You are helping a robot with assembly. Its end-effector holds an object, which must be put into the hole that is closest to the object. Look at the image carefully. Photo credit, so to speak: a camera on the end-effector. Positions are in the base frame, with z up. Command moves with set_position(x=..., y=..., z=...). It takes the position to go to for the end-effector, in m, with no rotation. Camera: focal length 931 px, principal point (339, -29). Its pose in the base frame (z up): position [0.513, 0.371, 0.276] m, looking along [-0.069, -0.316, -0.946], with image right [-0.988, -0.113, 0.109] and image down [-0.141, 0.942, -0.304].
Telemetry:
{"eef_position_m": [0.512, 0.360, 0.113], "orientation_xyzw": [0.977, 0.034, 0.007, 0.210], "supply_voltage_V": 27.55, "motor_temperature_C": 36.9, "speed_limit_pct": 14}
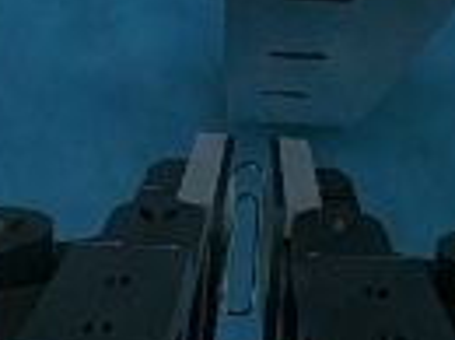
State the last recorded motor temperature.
36.9 C
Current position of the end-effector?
[0.512, 0.360, 0.113]
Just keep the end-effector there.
set_position(x=0.512, y=0.360, z=0.113)
